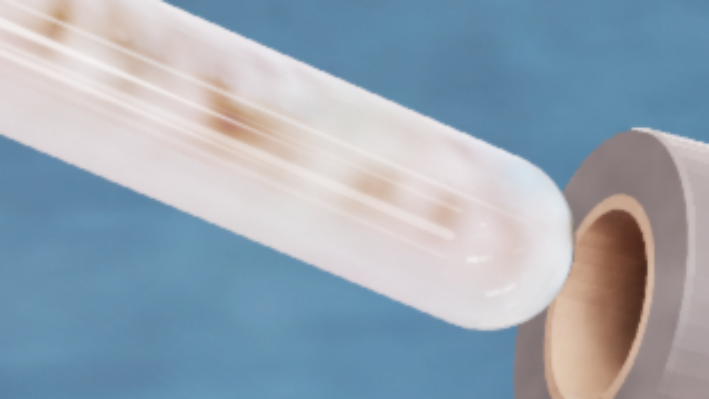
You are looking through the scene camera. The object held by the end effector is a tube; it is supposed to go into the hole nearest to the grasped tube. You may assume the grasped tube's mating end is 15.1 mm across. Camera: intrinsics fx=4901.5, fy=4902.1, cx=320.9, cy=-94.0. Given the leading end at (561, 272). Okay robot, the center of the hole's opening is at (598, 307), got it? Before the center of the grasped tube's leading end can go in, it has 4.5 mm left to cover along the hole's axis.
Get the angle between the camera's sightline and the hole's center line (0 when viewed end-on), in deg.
65

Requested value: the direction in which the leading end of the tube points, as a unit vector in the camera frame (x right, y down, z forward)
[0.85, 0.38, 0.35]

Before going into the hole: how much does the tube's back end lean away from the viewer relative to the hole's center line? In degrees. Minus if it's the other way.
0

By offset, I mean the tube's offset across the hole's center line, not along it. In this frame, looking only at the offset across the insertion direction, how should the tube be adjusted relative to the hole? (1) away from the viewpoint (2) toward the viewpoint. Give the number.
1

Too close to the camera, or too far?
Too close.

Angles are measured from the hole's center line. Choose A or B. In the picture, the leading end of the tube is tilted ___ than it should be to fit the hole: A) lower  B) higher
A

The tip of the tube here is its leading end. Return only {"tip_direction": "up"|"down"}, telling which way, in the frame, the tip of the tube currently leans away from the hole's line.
{"tip_direction": "down"}

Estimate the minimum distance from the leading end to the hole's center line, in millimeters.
2
